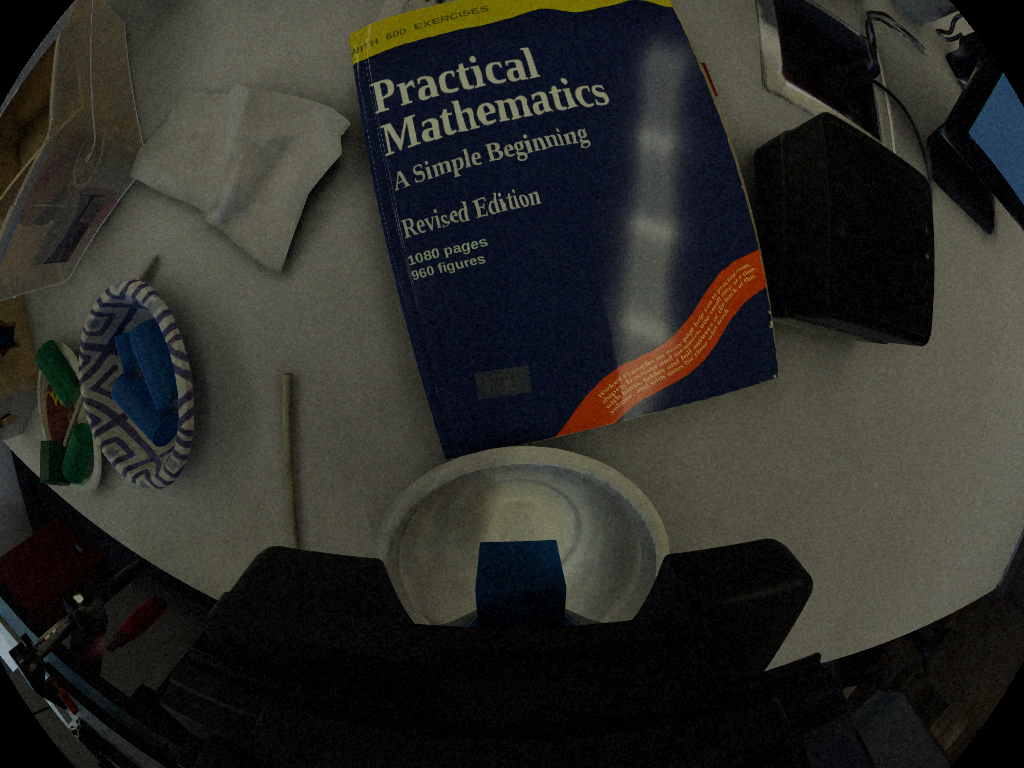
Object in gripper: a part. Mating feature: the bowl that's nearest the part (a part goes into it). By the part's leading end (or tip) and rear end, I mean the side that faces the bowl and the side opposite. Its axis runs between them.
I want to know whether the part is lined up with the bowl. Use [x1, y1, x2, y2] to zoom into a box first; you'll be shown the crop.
[300, 110, 880, 690]
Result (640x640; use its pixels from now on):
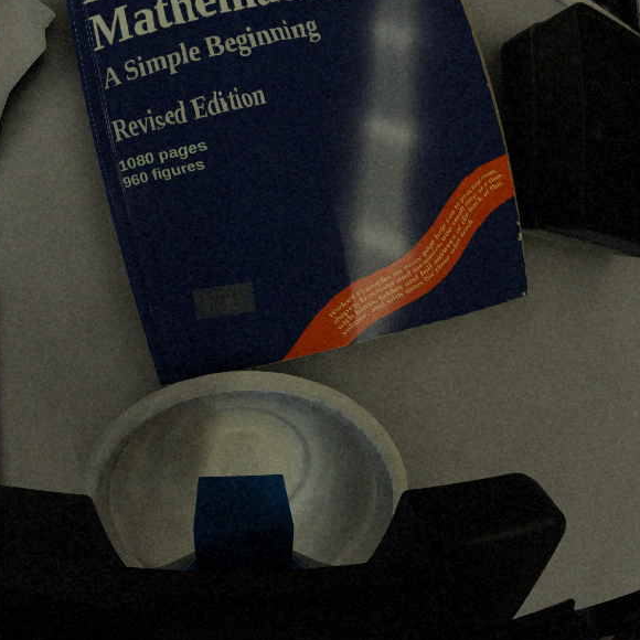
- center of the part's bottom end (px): (242, 538)
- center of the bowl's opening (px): (245, 526)
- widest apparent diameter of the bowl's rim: 296 px
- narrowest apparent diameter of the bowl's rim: 225 px
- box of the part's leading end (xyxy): [198, 473, 283, 590]
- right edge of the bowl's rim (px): (391, 509)
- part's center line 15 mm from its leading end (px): (243, 565)
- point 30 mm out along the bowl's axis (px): (247, 570)
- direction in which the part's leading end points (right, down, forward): [-0.02, -0.19, 0.98]

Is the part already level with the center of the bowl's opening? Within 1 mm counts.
no
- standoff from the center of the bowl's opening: 31 mm
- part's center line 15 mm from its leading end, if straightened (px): (243, 564)
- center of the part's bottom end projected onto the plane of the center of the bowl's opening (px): (239, 494)

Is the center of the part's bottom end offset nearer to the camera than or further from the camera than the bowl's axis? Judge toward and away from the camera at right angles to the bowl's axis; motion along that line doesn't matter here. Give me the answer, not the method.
nearer

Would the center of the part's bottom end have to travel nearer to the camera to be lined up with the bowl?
no

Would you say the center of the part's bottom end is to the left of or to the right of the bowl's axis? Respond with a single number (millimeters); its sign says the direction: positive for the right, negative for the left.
-2

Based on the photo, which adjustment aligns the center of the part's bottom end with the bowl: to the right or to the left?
right

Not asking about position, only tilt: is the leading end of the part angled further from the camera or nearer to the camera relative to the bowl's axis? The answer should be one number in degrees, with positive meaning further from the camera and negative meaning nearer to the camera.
-1

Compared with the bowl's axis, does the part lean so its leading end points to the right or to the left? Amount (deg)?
0°

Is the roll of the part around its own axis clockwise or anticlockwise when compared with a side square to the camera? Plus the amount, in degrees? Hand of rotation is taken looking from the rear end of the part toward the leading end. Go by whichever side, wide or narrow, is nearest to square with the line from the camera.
clockwise, 1°
